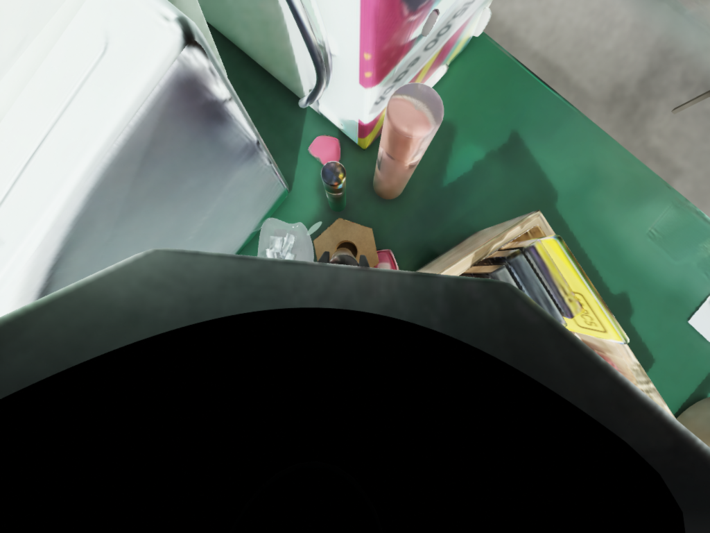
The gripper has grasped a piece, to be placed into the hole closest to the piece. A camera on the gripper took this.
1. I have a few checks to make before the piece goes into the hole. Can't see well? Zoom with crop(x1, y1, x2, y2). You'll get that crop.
crop(290, 210, 390, 310)
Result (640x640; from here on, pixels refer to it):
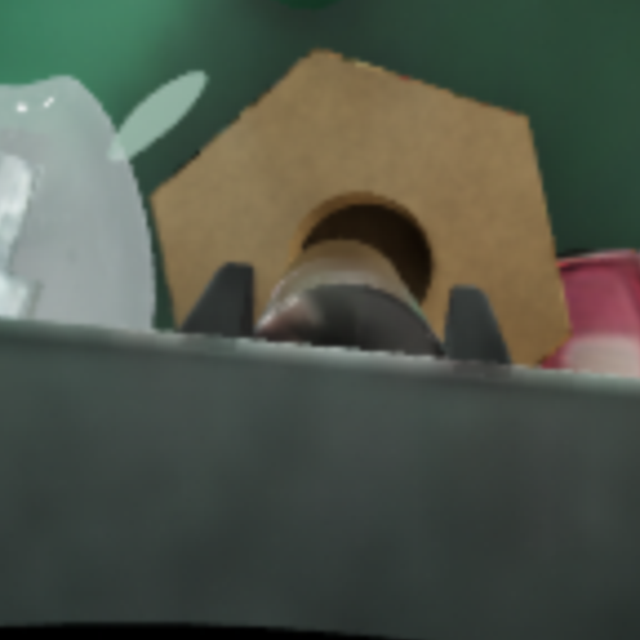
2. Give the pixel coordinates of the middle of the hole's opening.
[359, 265]
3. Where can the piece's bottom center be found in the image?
[340, 303]
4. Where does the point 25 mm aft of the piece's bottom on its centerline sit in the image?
[341, 318]
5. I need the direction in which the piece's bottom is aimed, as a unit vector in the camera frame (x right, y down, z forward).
[-0.05, -0.12, 0.99]
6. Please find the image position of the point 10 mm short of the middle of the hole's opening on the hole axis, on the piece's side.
[355, 260]
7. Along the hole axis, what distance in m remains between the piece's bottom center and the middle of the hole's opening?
Unclear when looking along the axis: probably 0.0080 to 0.0350 m. A side view would settle it.
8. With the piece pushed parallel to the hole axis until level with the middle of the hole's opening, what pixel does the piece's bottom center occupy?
[347, 307]
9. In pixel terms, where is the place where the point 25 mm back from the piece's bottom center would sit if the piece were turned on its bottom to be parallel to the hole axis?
[327, 294]
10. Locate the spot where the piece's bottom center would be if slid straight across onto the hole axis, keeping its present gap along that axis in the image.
[354, 259]
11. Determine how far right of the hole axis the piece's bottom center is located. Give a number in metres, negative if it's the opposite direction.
-0.0021
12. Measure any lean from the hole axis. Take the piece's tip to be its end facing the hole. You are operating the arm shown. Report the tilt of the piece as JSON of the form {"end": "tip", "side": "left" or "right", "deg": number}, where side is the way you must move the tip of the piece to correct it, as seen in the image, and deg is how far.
{"end": "tip", "side": "right", "deg": 4}
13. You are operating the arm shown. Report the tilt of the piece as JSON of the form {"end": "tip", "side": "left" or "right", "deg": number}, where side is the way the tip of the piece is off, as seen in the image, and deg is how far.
{"end": "tip", "side": "left", "deg": 4}
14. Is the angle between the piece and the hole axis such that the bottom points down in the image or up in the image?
up
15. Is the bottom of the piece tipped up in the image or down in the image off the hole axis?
up
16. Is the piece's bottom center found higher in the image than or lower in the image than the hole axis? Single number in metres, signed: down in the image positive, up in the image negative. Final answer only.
0.0068
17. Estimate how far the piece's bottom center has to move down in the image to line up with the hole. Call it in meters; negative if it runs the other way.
-0.0068
